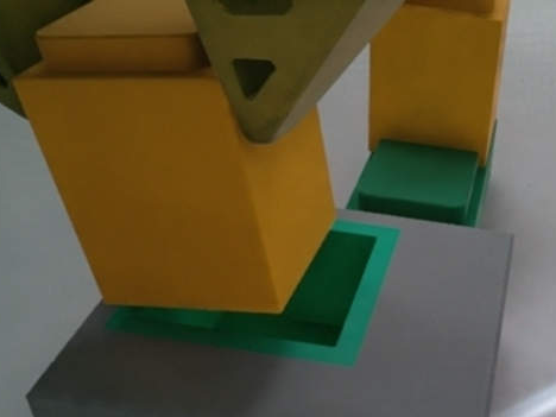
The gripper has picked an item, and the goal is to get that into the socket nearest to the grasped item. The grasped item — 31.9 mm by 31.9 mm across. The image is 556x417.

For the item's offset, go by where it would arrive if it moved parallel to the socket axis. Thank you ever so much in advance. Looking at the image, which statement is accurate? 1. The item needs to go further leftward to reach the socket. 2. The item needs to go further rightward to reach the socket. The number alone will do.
2
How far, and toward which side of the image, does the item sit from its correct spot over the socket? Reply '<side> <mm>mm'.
left 6.8mm
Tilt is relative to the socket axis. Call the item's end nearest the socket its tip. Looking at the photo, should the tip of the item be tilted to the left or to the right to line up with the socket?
To the left.
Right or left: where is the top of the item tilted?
left
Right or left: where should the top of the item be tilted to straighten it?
right
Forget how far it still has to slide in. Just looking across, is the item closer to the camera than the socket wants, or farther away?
closer
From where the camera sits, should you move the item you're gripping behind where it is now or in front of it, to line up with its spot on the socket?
Behind
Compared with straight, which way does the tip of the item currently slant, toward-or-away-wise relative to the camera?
Toward the camera
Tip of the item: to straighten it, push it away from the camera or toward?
Away
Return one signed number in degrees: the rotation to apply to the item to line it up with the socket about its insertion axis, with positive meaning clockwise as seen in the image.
-2
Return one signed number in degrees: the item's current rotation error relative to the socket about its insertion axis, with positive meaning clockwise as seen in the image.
2
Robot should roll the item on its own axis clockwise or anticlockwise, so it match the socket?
anticlockwise
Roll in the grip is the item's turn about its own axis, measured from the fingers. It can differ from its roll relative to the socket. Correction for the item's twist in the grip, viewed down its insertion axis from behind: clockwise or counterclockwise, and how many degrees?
Clockwise 5°
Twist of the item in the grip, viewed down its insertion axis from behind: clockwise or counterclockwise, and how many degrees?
Counterclockwise 5°
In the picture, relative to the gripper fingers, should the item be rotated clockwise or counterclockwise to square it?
It should be rotated clockwise.
